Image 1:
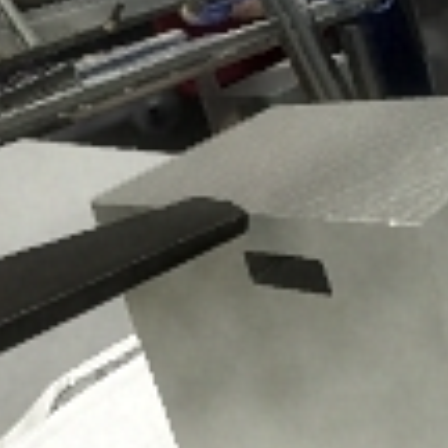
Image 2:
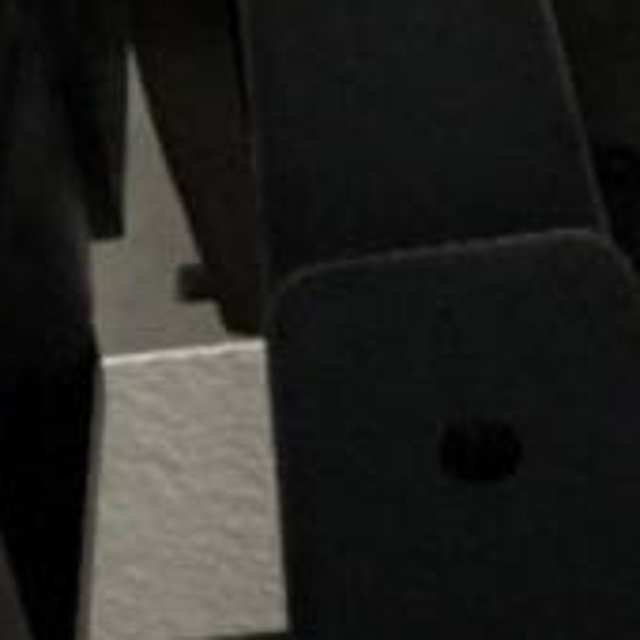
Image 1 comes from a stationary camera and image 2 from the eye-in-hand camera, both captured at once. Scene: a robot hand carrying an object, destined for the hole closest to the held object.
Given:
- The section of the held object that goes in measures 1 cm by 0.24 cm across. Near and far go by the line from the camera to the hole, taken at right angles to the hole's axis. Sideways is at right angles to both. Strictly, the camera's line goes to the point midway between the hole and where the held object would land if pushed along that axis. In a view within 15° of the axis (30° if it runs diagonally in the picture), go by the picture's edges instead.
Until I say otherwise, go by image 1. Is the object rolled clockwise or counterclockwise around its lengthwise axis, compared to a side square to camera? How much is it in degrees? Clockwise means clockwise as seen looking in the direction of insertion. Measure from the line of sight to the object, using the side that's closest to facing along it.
Clockwise, 27 degrees
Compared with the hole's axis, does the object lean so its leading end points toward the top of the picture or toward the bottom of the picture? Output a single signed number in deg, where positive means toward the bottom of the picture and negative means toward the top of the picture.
8
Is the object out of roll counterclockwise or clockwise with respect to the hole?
Clockwise
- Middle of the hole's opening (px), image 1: [285, 271]
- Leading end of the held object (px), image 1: [231, 209]
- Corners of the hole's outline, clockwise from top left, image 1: [241, 249], [322, 258], [332, 296], [252, 283]
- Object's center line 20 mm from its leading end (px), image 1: [40, 286]
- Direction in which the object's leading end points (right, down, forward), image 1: [0.62, -0.19, 0.76]
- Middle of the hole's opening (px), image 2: [254, 277]
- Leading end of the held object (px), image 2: [282, 333]
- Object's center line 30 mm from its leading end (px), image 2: [220, 55]
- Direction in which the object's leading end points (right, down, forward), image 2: [0.12, 0.72, 0.69]
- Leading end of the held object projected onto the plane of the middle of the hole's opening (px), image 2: [286, 356]
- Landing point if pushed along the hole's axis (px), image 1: [248, 198]
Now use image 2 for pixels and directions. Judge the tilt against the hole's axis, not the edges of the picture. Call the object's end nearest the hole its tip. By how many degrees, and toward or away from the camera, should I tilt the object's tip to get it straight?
8 degrees, toward the camera.
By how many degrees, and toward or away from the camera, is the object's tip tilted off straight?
8 degrees, away from the camera.
